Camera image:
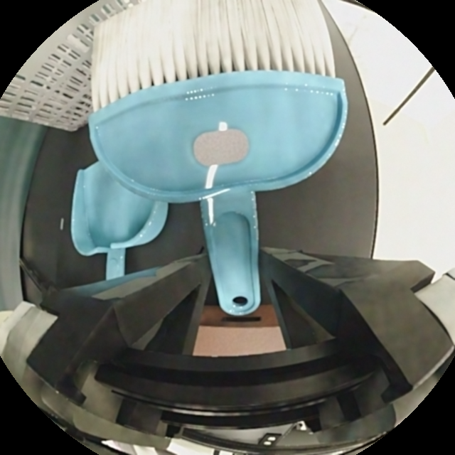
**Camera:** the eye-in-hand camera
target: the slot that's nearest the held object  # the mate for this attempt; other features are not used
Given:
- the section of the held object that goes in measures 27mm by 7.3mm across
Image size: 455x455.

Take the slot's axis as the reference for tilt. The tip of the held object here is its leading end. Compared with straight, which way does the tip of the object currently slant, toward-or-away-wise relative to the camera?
Away from the camera

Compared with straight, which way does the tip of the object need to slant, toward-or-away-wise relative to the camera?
Toward the camera

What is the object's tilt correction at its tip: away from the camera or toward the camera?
The tip needs 29° toward the camera.

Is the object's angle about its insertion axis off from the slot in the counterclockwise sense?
Yes.

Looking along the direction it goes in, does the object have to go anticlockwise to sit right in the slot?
No

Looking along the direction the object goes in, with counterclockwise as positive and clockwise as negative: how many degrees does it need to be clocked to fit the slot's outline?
-9°
